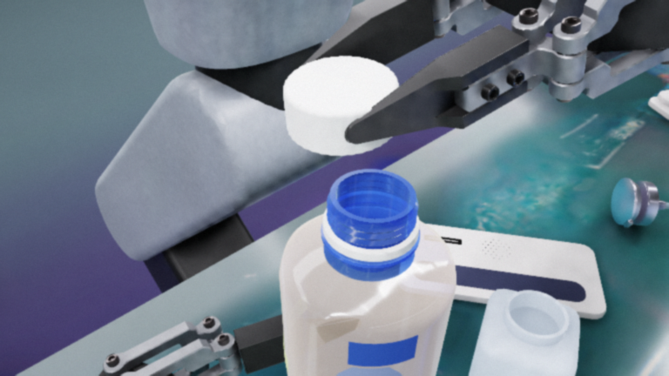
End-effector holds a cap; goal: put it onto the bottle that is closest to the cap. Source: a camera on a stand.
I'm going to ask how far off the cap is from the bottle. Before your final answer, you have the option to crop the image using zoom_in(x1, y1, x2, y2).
zoom_in(160, 40, 430, 310)
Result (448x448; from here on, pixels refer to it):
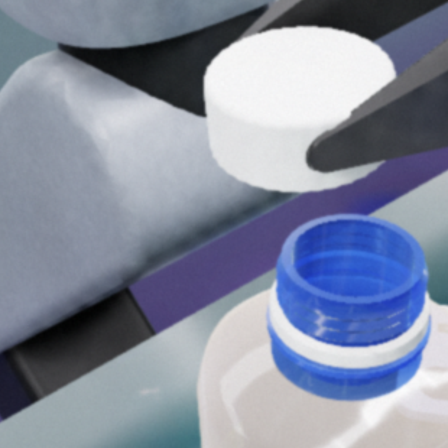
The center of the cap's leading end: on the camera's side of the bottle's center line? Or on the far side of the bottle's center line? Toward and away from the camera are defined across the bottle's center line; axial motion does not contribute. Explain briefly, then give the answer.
Leading end at (302, 137), bottle at (353, 256)
Gap along the axis ≈ 24.4 mm
Pushed straight on, it lands at (298, 234)
Its miss has a component of 18.2 px away from the camera
Scale that way ≈ 2.9 px/mm
Offset = 18.2 / 2.9 = 6.3 mm
So: far side
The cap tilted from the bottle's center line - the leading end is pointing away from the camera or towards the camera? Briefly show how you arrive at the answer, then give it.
If it were straight, the cap would be seen about 58° from end-on
It's seen about 56° from end-on
Its top leans 58 - 56 = 2° towards the camera, so its leading end points away from the camera
So: away
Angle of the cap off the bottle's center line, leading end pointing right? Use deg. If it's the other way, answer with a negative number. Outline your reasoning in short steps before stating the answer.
Leading end at (302, 137)
10 mm back along its center line: (300, 94)
If it were straight, that would be at (303, 93)
The difference has a component of 3.6 px left
At about 5.17 px/mm, that's 3.6 / 5.17 = 0.7 mm
Its top leans asin(0.7 / 10) = 4° that way, so its leading end points right
So: 4
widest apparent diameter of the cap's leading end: 185 px
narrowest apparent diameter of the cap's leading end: 104 px
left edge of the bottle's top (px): (280, 251)
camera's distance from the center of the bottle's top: 21.5 cm
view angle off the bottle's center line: 52°
